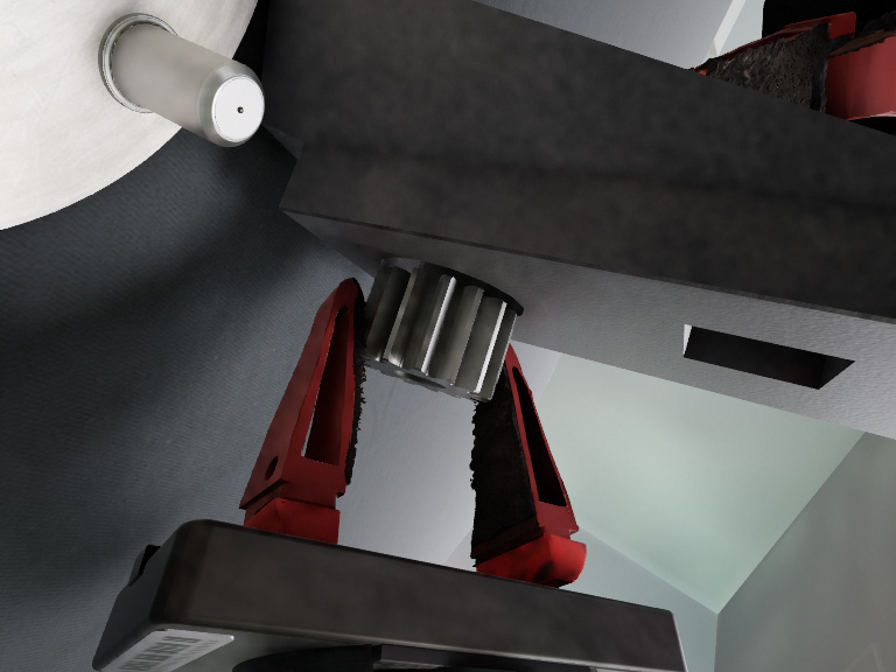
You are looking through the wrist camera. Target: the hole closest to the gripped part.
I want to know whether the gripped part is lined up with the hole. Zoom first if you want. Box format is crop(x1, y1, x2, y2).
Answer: crop(310, 180, 560, 430)
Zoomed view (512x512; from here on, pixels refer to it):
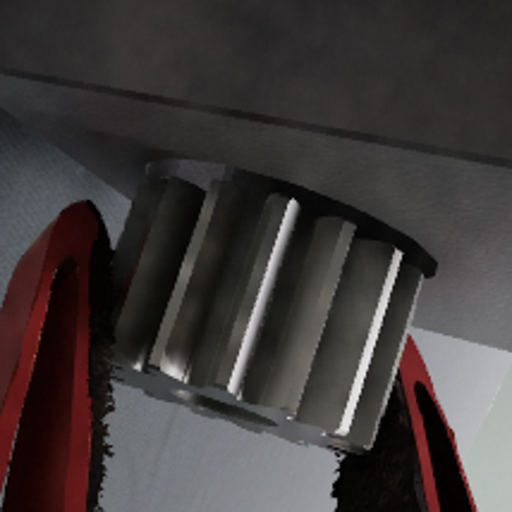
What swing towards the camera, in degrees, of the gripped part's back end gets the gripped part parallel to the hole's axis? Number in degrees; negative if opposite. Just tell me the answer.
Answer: -3
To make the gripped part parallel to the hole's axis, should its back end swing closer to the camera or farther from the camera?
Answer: Farther
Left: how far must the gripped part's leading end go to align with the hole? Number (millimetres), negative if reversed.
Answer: -0.6
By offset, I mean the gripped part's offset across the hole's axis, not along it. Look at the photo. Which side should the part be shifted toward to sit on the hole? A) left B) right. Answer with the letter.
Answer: B
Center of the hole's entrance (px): (290, 224)
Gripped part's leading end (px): (279, 239)
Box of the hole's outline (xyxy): [145, 159, 437, 281]
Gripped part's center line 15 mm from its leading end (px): (247, 338)
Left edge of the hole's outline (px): (143, 173)
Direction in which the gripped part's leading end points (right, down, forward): [0.30, -0.93, 0.19]
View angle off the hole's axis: 77 degrees
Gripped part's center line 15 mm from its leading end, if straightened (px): (245, 338)
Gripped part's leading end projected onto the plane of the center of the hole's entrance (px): (284, 226)
